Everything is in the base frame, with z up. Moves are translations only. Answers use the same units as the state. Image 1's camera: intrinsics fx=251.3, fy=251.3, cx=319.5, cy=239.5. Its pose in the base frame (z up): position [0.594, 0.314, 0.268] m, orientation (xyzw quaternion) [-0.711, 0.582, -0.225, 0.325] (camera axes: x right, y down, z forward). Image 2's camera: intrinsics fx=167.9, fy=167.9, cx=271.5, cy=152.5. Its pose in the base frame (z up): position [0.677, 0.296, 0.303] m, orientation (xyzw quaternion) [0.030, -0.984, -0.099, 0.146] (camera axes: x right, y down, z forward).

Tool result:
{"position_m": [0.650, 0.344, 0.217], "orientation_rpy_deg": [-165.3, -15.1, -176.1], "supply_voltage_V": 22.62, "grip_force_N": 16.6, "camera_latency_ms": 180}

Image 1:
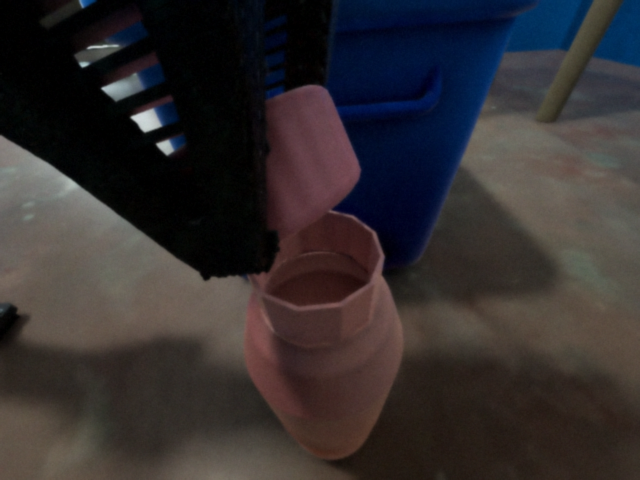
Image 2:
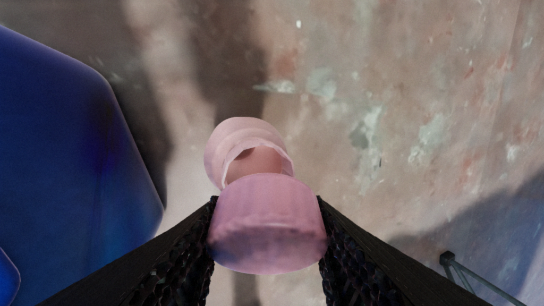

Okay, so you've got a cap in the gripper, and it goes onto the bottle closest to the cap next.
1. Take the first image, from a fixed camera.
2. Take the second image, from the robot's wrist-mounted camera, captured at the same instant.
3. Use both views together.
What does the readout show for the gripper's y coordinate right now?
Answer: 0.344
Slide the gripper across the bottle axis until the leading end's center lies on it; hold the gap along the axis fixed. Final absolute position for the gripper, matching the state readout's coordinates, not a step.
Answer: [0.651, 0.336, 0.217]
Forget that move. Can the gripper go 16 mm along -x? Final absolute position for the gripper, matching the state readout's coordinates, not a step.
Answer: [0.634, 0.344, 0.217]
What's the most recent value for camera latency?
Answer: 180 ms
